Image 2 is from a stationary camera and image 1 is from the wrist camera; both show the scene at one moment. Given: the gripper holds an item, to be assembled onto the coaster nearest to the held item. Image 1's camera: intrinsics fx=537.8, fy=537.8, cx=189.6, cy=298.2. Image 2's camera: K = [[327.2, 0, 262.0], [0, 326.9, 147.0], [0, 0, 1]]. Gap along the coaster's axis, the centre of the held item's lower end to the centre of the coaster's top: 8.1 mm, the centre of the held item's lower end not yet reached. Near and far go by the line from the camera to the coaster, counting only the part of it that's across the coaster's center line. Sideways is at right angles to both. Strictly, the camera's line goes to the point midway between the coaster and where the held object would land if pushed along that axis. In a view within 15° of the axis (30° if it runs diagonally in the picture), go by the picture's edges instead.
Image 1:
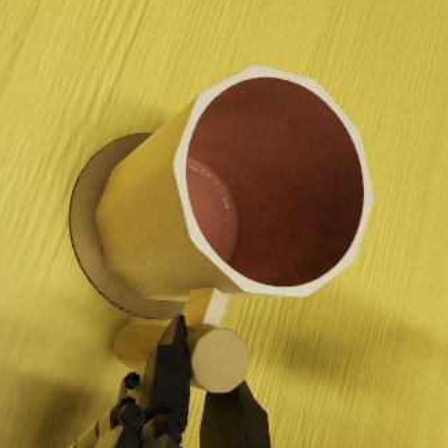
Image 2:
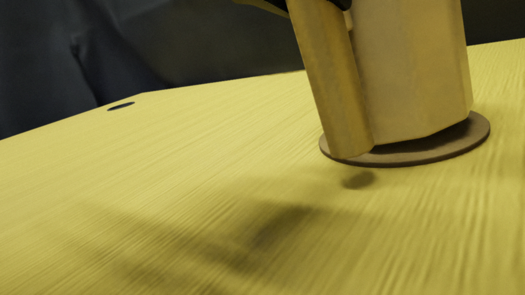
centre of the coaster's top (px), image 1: [162, 225]
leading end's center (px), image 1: [172, 224]
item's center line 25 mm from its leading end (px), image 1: [191, 217]
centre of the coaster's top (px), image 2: [395, 129]
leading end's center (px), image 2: [398, 117]
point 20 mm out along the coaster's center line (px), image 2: [392, 99]
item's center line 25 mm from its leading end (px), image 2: [390, 79]
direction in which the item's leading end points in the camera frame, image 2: [0.33, 0.89, 0.31]
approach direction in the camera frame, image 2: [0.23, 0.92, 0.33]
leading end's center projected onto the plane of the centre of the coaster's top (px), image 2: [399, 128]
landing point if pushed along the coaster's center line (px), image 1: [165, 227]
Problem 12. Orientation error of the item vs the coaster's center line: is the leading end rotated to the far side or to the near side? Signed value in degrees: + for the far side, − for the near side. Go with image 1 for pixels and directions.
6
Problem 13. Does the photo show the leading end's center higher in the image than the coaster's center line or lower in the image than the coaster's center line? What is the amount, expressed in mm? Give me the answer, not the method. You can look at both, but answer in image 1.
1 mm lower
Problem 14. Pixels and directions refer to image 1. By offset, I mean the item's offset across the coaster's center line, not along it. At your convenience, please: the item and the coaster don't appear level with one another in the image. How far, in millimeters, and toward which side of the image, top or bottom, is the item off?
Toward the bottom, 1 mm
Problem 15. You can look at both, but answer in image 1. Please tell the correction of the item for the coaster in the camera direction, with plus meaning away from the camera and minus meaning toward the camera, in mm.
-2 mm
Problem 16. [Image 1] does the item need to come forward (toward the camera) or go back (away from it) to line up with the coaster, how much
forward, 2 mm
